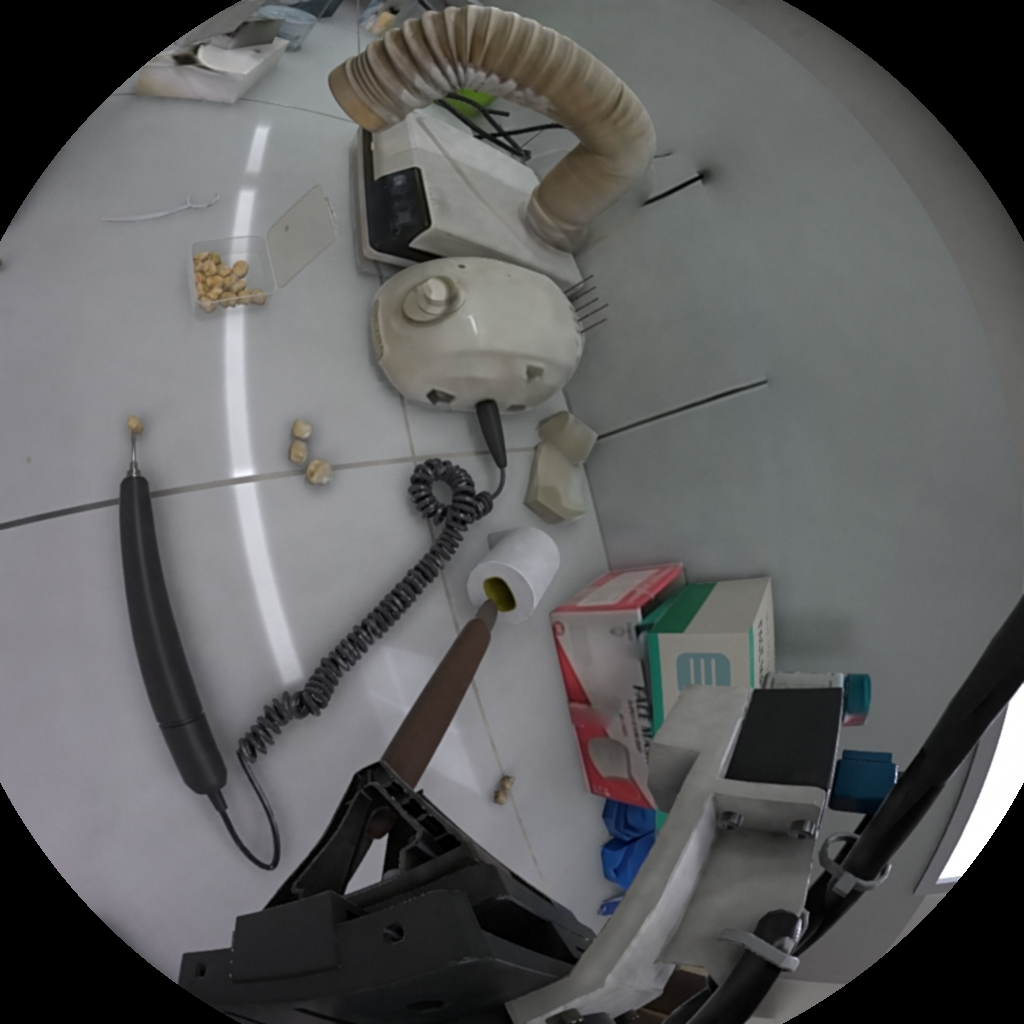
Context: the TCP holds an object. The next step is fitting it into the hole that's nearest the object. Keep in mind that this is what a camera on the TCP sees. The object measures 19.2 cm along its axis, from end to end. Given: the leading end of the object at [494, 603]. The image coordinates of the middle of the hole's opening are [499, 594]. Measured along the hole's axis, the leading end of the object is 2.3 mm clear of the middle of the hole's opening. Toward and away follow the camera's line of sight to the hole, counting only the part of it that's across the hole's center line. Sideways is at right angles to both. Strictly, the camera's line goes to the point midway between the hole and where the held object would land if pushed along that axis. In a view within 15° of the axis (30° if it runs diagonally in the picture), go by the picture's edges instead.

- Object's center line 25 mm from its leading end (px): [480, 629]
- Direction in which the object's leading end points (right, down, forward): [0.27, -0.37, 0.89]
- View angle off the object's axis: 40 degrees
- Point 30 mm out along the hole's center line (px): [477, 623]
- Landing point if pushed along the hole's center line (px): [495, 601]
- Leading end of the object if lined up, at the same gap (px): [498, 596]
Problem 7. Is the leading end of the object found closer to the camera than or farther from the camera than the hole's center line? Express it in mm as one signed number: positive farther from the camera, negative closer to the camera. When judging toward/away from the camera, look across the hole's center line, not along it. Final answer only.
+6.3
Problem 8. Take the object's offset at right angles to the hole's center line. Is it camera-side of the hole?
No.
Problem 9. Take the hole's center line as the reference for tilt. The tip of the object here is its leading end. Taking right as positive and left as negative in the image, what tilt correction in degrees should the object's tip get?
5°
